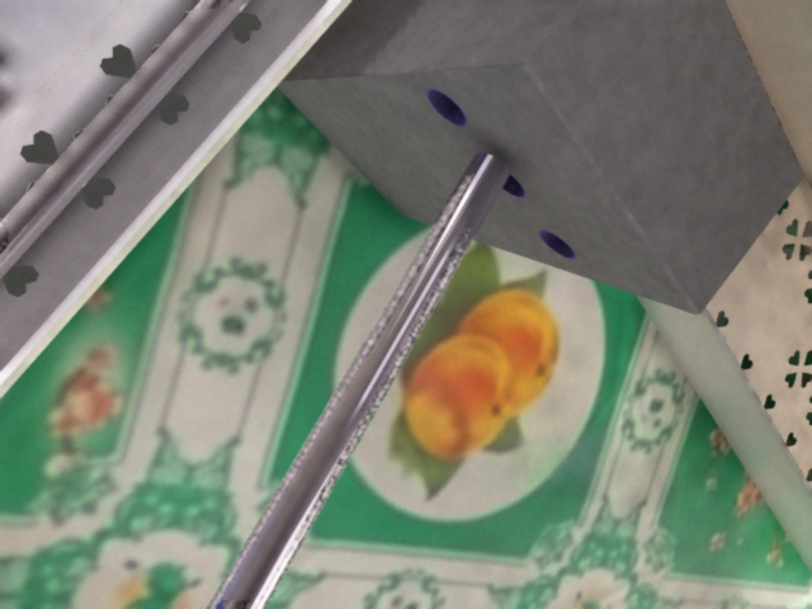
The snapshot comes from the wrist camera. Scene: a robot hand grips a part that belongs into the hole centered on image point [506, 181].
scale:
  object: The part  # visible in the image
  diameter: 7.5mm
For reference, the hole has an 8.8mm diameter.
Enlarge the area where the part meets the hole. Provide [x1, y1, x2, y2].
[370, 80, 570, 280]
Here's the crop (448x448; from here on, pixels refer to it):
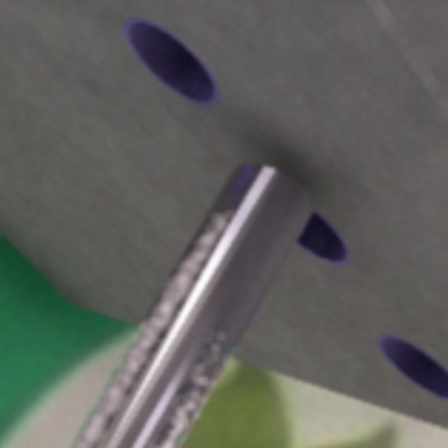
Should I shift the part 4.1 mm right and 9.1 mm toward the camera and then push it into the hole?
No. That move goes the wrong way. Swing the part's rear end 8° left and 13° away from the camera, pivoting on its leading end. Shift the part 4.1 mm right and 9.1 mm away from the camera. Then push it straight in.
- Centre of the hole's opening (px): (305, 227)
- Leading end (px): (270, 195)
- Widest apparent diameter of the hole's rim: 99 px
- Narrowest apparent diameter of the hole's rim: 34 px
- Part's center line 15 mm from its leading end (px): (187, 338)
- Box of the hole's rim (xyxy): [265, 193, 346, 261]
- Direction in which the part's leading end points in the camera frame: [0.48, -0.82, 0.31]
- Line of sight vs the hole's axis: 71°
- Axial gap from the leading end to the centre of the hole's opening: 2.9 mm
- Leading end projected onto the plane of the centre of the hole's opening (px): (292, 168)
